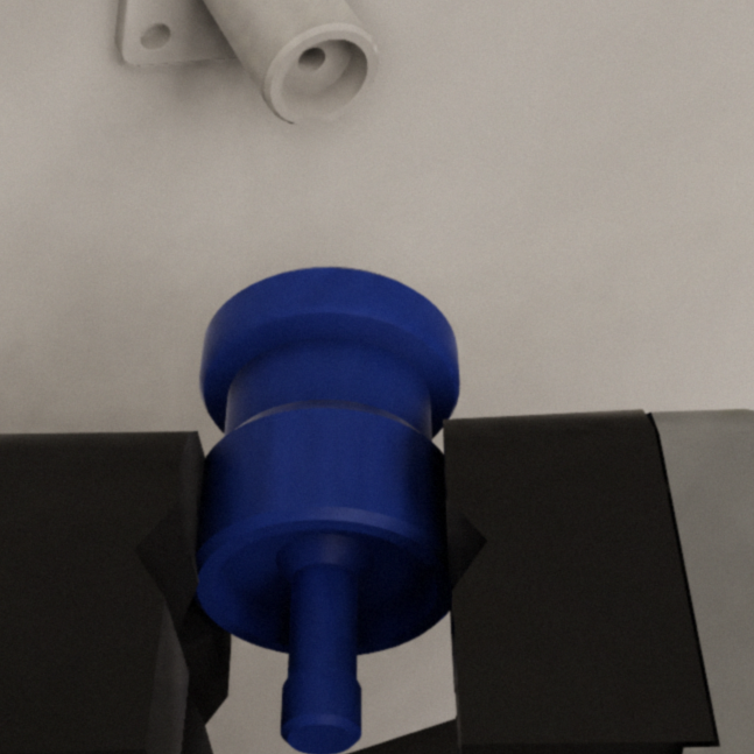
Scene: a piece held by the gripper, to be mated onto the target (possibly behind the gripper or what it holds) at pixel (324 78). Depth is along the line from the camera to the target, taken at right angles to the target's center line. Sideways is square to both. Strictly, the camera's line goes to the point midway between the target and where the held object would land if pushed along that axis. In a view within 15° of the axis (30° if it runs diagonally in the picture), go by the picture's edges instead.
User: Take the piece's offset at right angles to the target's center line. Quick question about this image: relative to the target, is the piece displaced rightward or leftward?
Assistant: It's displaced leftward.
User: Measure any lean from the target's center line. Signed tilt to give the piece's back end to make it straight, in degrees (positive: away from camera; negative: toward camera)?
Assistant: +11°
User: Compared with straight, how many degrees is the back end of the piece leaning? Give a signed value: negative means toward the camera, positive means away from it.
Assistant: -11°
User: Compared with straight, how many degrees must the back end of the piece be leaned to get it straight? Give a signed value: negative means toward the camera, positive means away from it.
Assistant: +11°
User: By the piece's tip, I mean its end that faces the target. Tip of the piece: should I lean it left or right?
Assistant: Left.
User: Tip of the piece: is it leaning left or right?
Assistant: Right.
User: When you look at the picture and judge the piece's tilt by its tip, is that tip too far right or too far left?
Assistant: The tip is too far right.
